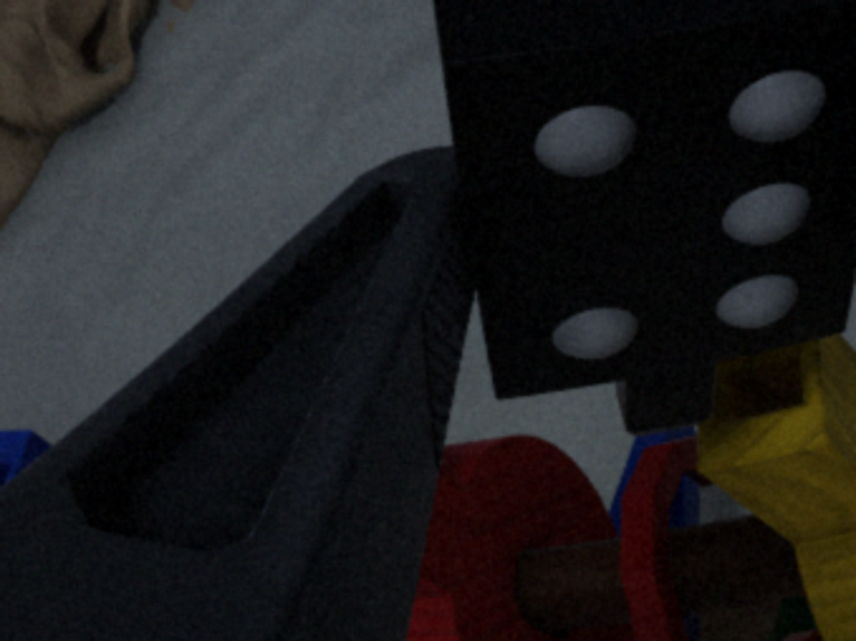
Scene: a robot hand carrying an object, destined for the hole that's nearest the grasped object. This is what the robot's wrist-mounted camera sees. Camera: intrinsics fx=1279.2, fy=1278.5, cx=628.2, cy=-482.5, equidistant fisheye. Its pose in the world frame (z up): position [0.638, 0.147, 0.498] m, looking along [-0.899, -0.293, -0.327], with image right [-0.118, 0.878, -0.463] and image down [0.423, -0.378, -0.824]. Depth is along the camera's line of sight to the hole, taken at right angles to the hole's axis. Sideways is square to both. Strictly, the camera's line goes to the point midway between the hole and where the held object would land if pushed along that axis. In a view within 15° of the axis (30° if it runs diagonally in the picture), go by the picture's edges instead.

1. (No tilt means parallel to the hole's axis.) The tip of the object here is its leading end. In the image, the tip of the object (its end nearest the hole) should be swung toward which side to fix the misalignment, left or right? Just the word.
right

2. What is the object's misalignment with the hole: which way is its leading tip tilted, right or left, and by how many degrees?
Left, 22 degrees

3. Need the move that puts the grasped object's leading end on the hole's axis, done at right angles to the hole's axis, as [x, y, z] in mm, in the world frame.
[-9.9, 2.7, 0.0]

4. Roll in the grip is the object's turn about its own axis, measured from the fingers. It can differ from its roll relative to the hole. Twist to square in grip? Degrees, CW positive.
+13°

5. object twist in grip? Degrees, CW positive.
-13°

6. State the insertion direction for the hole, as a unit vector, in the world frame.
[0.00, 0.00, -1.00]

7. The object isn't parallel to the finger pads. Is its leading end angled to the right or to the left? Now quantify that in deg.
0 degrees

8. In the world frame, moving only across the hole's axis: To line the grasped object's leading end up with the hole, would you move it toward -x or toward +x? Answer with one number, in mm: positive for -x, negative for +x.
9.9

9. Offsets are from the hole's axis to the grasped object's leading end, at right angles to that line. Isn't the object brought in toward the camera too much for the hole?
Yes

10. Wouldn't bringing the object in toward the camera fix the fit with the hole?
No

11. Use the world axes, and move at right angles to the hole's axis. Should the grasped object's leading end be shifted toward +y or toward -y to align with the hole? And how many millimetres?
+y, 2.7 mm

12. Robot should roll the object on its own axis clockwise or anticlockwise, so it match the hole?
clockwise

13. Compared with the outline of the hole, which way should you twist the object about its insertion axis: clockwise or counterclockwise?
Twist it clockwise.

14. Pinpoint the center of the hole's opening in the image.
[757, 386]

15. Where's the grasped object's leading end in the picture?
[663, 418]

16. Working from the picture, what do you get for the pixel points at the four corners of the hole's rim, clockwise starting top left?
[712, 369], [800, 347], [804, 402], [713, 424]

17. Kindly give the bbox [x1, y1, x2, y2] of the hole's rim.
[712, 347, 804, 424]

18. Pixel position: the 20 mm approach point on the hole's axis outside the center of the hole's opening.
[671, 301]

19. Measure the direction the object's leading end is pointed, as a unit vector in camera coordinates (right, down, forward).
[0.01, 0.93, 0.36]

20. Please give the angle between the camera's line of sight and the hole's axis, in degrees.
36 degrees

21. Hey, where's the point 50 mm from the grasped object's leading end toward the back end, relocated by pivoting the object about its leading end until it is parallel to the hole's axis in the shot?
[345, 117]

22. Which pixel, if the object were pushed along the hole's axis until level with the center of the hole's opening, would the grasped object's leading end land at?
[726, 470]
